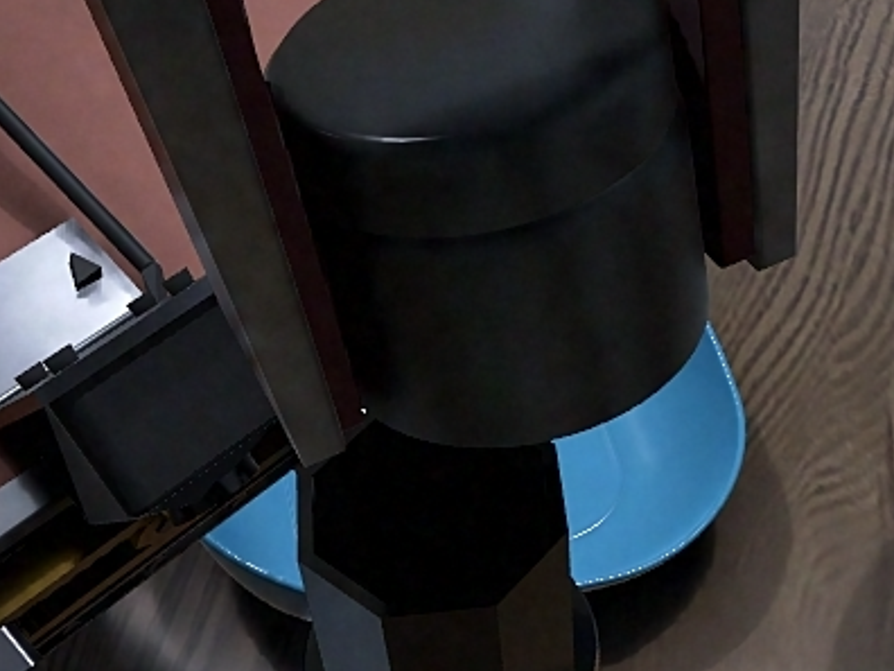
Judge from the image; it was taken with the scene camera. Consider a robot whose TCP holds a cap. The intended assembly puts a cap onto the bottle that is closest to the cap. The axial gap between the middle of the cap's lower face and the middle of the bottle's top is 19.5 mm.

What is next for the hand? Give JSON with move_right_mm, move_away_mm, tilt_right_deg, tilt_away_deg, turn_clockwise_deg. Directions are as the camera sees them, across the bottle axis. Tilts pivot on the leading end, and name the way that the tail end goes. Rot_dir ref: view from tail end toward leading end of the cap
{"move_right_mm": -9.5, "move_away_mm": -3.0, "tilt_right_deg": 6, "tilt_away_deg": -8, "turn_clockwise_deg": 0}

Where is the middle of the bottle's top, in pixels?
[429, 501]

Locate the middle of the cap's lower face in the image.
[521, 316]

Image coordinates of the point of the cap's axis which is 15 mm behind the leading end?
[488, 166]

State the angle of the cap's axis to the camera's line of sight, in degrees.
52°

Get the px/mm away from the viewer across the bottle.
8.8

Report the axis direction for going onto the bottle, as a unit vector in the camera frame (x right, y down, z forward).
[0.04, 0.68, 0.73]

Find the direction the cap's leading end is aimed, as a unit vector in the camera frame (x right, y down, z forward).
[0.17, 0.76, 0.63]

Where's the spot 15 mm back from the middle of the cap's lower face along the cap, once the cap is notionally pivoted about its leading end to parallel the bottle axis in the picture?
[512, 179]

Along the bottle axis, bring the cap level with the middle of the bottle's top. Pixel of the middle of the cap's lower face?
[531, 464]
